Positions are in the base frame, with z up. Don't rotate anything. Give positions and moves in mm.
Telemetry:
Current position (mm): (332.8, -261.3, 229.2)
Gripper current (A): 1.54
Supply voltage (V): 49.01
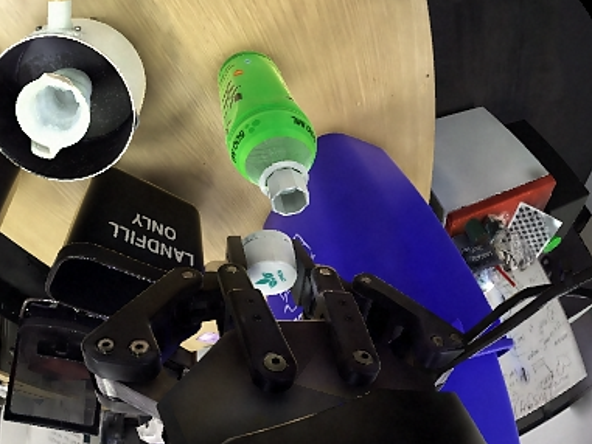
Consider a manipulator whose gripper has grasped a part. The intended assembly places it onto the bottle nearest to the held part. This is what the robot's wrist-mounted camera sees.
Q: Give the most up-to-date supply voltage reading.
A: 49.01 V
